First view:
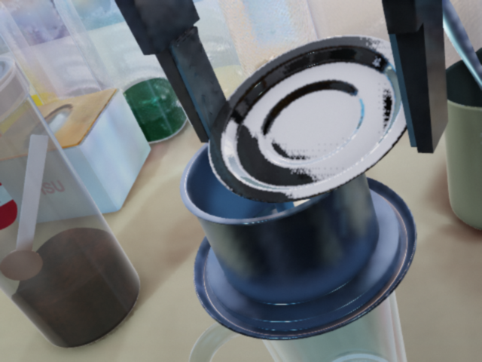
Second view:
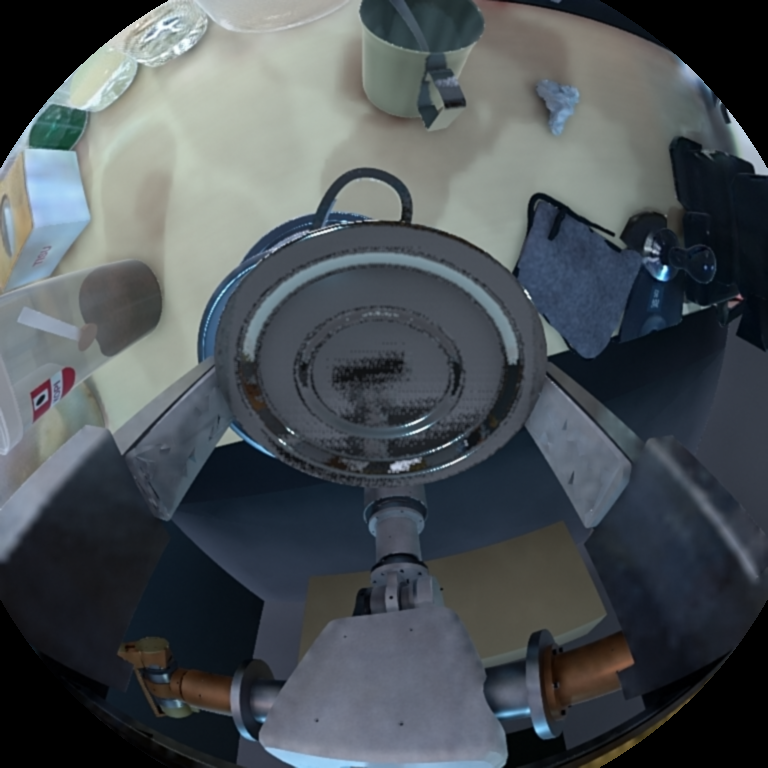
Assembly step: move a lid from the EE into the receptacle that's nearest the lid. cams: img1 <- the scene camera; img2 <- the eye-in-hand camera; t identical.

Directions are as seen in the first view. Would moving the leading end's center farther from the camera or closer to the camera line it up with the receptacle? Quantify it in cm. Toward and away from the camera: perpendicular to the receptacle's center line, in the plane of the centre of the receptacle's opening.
Farther, 0.88 cm

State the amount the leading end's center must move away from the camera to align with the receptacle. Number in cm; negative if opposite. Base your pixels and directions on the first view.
0.88

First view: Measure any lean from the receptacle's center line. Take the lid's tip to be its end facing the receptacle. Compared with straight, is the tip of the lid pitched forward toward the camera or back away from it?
The tip is pitched back away from the camera.

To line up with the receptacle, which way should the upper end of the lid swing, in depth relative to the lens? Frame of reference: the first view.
Away from the lens

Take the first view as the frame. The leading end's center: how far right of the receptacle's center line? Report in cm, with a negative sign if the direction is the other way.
1.90

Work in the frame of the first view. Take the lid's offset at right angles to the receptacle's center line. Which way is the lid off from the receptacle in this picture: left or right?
right
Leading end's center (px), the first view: (313, 125)
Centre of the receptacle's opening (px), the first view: (267, 157)
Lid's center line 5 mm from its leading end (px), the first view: (307, 115)
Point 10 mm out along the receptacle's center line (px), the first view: (259, 136)
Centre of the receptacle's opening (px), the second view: (306, 373)
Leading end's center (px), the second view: (380, 379)
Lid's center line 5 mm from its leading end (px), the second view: (379, 393)
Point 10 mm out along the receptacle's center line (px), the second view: (297, 390)
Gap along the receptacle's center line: 1.22 cm
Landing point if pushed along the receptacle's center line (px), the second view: (379, 359)
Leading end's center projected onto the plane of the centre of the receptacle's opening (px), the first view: (321, 153)

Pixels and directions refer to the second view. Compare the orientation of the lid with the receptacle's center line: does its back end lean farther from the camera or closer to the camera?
Farther

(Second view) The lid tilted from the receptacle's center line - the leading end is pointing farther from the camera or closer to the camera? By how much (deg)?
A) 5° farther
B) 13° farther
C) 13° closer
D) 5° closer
C

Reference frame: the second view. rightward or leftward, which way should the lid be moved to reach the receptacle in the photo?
leftward

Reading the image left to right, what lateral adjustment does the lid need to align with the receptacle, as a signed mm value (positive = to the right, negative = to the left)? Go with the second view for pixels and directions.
-18.5 mm
